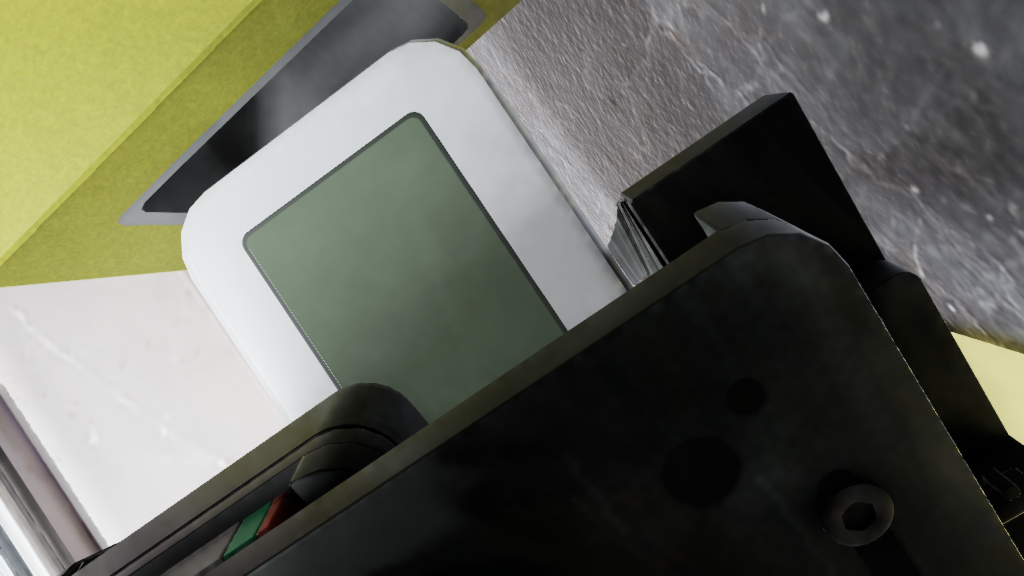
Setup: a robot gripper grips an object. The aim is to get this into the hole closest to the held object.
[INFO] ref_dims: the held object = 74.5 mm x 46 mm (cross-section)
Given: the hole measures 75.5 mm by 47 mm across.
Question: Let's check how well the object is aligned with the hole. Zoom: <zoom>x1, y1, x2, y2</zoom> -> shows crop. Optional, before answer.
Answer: <zoom>10, 0, 540, 530</zoom>
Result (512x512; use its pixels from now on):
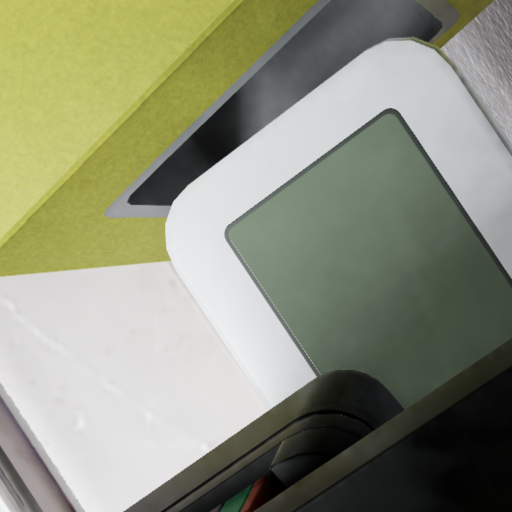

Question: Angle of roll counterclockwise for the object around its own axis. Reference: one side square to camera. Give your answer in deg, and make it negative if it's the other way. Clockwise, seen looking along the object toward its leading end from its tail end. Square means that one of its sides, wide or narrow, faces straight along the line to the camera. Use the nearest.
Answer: 14

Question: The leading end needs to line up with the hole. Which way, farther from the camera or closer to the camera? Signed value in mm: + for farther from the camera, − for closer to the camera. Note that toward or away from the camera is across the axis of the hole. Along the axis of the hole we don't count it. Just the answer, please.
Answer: -0.8

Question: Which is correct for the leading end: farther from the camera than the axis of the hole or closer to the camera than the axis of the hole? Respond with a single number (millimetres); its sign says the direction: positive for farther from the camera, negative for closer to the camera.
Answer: 0.8

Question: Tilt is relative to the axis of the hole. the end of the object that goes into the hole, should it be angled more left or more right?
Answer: left

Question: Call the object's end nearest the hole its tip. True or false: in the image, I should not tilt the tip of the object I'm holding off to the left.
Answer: False

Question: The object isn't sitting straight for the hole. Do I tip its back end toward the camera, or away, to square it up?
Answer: Toward

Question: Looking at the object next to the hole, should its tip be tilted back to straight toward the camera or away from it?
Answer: Its tip should be tilted back away from the camera.

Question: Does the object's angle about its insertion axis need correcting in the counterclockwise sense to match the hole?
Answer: Yes.

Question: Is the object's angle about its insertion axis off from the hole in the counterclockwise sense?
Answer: No.

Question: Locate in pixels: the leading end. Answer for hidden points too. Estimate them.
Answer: (311,131)

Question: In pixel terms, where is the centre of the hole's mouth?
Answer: (295,108)

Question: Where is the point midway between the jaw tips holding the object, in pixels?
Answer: (464,364)

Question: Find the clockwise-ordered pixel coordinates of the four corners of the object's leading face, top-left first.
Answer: (161,199), (386,28), (432,76), (256,205)

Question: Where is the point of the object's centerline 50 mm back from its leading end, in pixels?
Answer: (428,306)

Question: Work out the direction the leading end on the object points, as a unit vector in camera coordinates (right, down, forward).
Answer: [-0.56, -0.83, 0.01]

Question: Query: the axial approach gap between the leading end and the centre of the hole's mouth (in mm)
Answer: 6.5 mm

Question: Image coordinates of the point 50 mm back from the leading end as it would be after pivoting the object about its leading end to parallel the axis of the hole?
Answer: (433,301)

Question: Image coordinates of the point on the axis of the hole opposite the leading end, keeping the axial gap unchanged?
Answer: (311,129)

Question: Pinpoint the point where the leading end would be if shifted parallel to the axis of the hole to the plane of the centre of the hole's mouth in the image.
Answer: (295,109)
